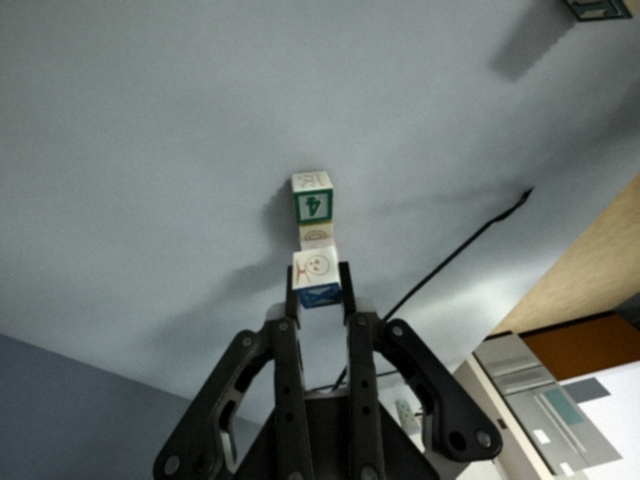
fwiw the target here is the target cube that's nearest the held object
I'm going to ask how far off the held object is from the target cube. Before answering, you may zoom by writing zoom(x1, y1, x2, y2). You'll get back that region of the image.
zoom(260, 200, 390, 330)
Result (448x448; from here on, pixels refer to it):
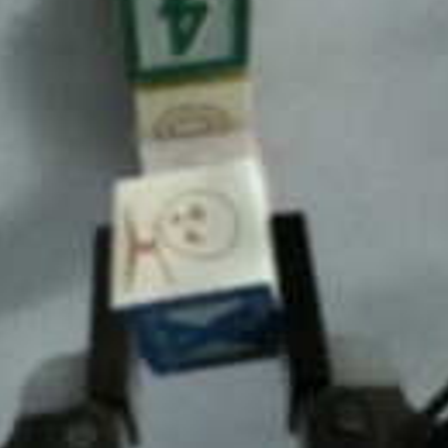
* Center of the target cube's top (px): (193, 110)
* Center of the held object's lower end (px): (198, 208)
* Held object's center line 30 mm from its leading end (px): (206, 333)
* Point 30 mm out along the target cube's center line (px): (214, 196)
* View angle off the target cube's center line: 41 degrees
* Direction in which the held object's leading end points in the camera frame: [-0.06, -0.73, 0.68]
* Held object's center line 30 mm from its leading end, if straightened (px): (224, 324)
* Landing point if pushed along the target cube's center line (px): (177, 113)

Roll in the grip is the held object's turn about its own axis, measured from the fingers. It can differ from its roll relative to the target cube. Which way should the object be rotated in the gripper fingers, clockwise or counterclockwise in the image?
Clockwise

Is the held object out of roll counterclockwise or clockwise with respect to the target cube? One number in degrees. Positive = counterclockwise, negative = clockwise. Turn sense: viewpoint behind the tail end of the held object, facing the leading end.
12

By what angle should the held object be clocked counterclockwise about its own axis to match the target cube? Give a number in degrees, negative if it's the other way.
-12

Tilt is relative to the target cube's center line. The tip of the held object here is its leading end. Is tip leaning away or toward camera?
toward

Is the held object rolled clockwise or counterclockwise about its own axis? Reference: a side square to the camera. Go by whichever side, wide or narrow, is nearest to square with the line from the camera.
Counterclockwise

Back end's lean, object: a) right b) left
b
